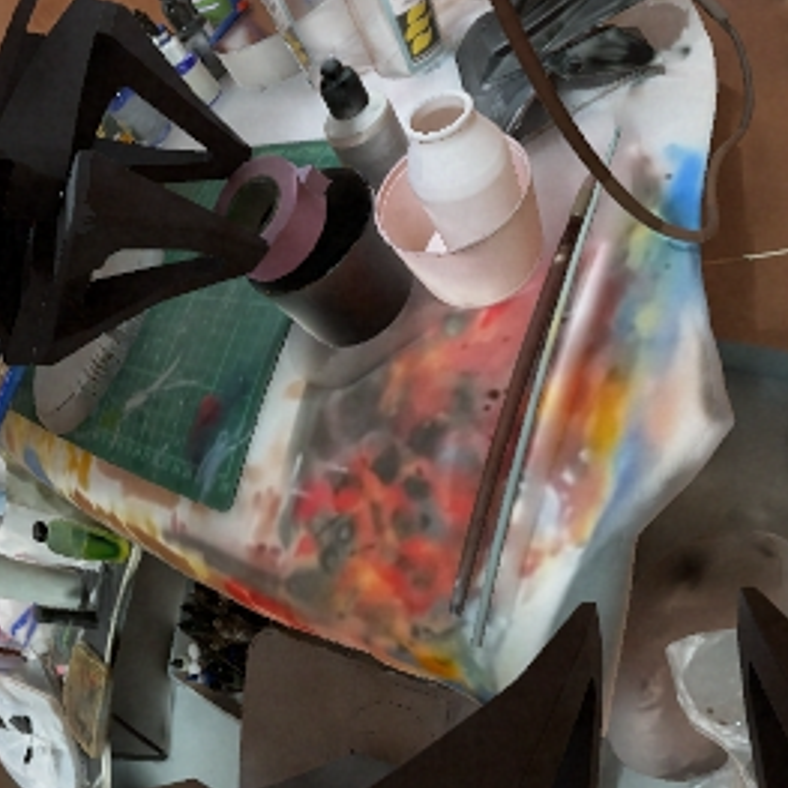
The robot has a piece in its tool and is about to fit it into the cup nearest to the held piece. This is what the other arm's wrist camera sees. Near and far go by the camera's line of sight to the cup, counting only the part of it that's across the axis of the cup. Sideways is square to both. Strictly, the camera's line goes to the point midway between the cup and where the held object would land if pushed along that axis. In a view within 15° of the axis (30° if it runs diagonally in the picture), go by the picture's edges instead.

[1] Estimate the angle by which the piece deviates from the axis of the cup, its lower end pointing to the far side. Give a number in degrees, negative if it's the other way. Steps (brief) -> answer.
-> If it were straight, the piece would be seen about 53° from end-on
It's seen about 45° from end-on
Its back end leans 53 - 45 = 8° to the near side, so its lower end points to the far side
Answer: +8
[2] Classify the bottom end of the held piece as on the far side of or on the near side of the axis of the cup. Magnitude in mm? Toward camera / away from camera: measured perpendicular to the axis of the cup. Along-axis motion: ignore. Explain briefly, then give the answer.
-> Lower end at (280, 226), cup at (304, 226)
Gap along the axis ≈ 21.7 mm
Pushed straight in, it lands at (308, 257)
Its miss has a component of 25.4 px to the near side
Scale that way ≈ 1.51 px/mm
Offset = 25.4 / 1.51 = 16.8 mm
Answer: near side, 16.8 mm
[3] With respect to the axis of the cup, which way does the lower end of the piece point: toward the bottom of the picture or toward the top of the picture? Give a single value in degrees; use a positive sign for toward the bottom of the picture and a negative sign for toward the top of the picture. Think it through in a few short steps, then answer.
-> Lower end at (280, 226)
10 mm back along its center line: (264, 216)
If it were straight, that would be at (266, 210)
The difference has a component of 5.0 px toward the bottom of the picture
At about 2.83 px/mm, that's 5.0 / 2.83 = 1.8 mm
Its back end leans asin(1.8 / 10) = 10° that way, so its lower end points toward the top of the picture
Answer: -10
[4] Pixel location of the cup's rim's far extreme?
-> (277, 195)
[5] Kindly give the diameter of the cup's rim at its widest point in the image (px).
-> 151 px
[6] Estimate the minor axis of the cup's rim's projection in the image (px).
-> 90 px
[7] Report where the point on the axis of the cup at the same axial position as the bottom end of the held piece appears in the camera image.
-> (278, 194)
